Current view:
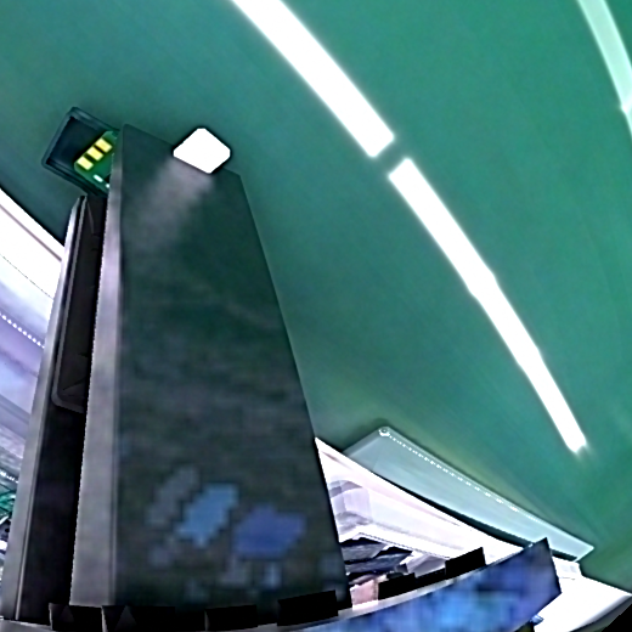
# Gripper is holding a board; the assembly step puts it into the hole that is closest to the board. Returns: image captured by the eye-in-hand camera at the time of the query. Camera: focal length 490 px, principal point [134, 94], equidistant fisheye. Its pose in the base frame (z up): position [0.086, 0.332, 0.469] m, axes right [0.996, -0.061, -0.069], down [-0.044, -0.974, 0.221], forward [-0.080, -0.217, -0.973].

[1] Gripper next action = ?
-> Swing the board's tail end 14° closer to the camera, pivoting on its leading end. Shift the board 6.6 mm left and 3.5 mm farther from the camera. Then slide it straight in.
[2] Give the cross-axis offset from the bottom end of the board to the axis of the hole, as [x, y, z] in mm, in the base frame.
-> [-7.3, -1.9, 0.0]
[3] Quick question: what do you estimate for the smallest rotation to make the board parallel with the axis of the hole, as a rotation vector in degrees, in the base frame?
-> [-14, 2, 0]
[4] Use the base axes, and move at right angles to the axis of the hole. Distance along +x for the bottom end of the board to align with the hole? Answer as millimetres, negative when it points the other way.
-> -7.3
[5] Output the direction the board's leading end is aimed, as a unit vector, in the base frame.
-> [0.03, 0.24, -0.97]
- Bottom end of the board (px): [148, 190]
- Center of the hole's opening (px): [118, 173]
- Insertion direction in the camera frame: [0.07, -0.22, 0.97]
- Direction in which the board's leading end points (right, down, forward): [0.09, -0.45, 0.89]
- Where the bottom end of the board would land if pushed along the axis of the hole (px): [151, 164]
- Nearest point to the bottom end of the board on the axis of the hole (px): [111, 200]
